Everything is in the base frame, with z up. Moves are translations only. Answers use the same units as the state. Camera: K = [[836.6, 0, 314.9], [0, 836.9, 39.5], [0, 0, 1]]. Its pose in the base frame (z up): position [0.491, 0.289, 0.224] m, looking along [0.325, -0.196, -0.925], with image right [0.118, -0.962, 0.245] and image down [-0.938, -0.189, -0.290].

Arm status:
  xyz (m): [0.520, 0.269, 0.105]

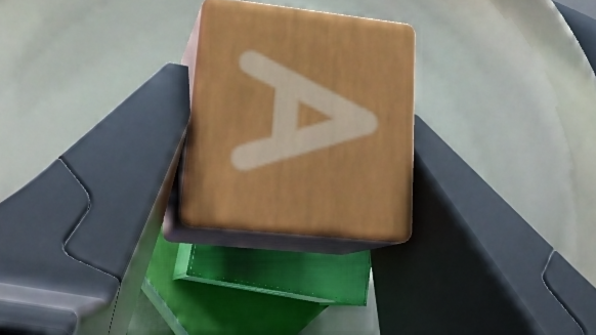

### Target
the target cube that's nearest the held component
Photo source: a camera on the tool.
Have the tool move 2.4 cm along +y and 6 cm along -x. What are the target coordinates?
[0.460, 0.293, 0.105]
